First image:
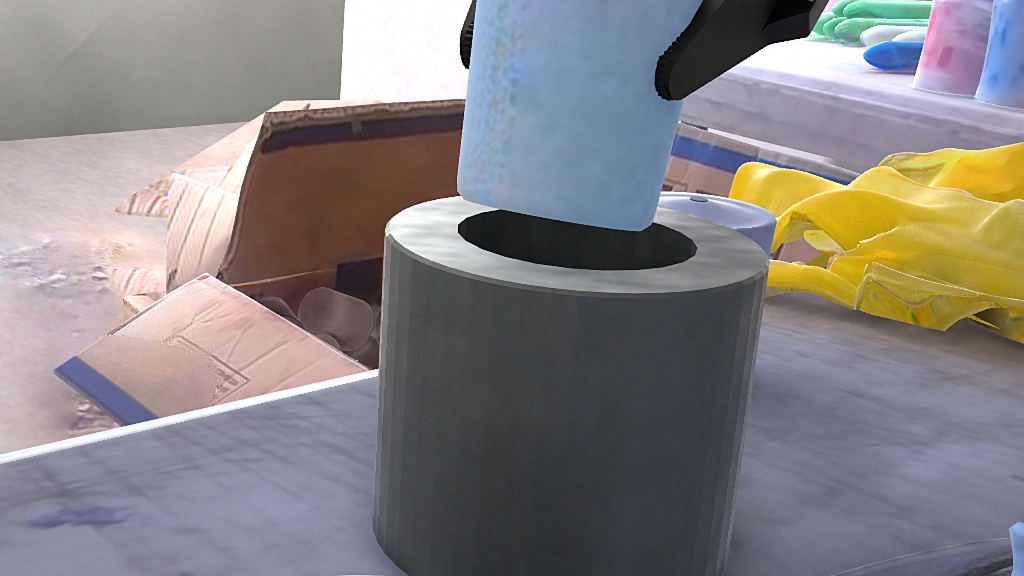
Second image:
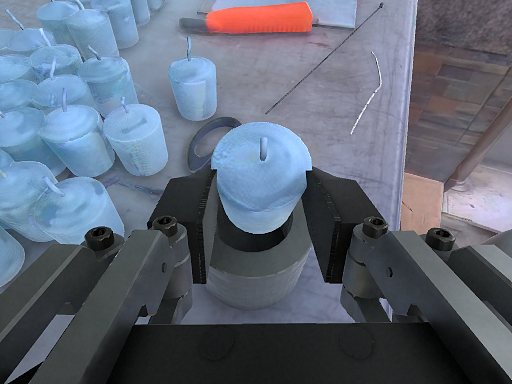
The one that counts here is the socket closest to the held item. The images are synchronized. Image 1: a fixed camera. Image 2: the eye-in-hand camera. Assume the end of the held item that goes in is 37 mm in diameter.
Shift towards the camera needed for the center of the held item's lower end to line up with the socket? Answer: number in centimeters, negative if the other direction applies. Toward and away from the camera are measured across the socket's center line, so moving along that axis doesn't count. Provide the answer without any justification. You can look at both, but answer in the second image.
0.5

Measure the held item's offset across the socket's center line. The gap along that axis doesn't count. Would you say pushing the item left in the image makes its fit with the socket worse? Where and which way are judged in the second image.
No

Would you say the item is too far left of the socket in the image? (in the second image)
No

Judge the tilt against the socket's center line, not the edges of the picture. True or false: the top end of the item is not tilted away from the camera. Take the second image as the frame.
True
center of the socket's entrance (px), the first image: [576, 236]
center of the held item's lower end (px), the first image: [552, 214]
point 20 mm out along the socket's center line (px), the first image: [587, 119]
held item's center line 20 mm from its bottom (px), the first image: [573, 95]
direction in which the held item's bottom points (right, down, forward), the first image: [-0.17, 0.98, 0.11]
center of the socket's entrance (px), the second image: [252, 214]
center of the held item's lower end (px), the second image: [257, 202]
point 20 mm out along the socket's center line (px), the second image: [252, 190]
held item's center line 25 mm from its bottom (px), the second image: [260, 180]
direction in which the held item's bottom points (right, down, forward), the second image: [-0.03, 0.39, 0.92]
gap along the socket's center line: 0.4 cm
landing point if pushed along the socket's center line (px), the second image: [257, 206]
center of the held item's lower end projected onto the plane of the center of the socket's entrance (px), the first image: [550, 237]
